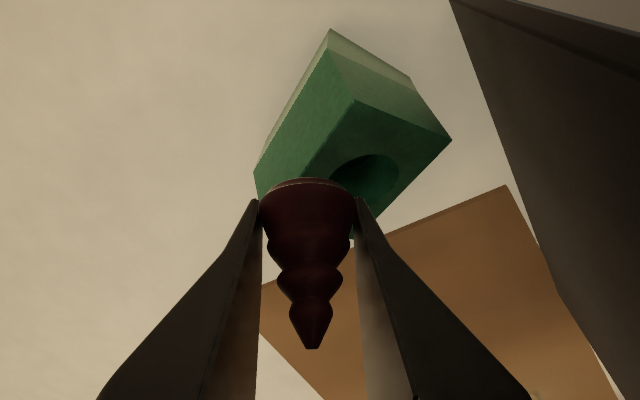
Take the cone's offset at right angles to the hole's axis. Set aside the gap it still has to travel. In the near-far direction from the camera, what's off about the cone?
It's too near the camera.
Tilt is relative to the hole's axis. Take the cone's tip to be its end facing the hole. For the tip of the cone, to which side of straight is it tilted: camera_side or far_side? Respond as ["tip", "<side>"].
["tip", "camera_side"]
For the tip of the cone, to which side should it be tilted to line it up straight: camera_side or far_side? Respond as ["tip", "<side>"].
["tip", "far_side"]
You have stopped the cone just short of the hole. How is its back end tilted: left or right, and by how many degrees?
Left, 15°
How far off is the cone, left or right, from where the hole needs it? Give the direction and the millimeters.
22.1 mm left
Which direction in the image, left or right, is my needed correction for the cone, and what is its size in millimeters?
Right, 22.1 mm
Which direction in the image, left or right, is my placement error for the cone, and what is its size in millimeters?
Left, 22.1 mm
